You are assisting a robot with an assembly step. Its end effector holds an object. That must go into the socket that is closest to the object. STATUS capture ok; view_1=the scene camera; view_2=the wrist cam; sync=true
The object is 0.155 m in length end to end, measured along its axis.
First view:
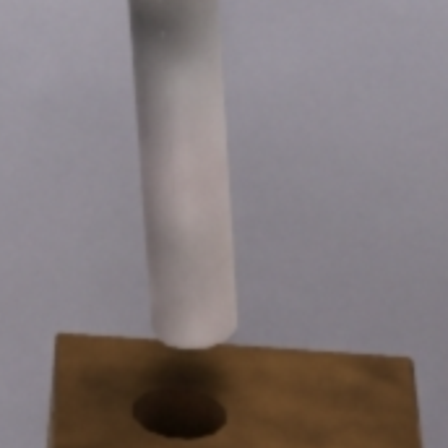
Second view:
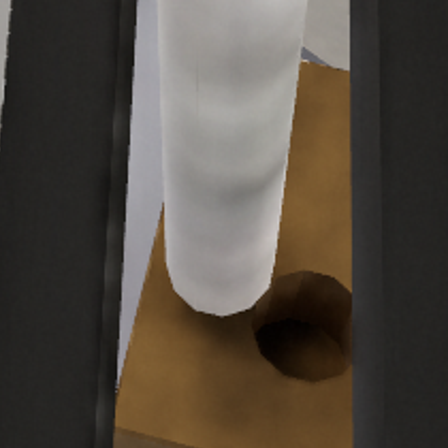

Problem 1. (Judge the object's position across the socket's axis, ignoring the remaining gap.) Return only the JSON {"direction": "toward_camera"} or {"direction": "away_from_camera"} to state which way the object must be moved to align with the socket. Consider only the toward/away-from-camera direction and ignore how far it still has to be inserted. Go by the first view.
{"direction": "toward_camera"}
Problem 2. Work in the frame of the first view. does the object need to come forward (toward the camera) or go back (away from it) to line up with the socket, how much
forward, 7.5 mm
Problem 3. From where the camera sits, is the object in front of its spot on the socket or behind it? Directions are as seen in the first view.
behind
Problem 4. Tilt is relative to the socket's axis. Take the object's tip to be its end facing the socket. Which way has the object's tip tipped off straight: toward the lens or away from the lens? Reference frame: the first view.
Toward the lens, by 2°.
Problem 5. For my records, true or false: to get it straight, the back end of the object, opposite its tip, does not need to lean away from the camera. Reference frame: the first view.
True
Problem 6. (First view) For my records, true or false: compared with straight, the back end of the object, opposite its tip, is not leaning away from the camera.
False
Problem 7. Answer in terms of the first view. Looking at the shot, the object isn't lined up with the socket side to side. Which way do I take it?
Left
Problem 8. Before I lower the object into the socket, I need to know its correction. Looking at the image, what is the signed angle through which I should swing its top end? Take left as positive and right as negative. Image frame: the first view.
-9°
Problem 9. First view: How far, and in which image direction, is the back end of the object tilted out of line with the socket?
9° to the left
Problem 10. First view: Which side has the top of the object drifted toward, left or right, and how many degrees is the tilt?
Left, 9°
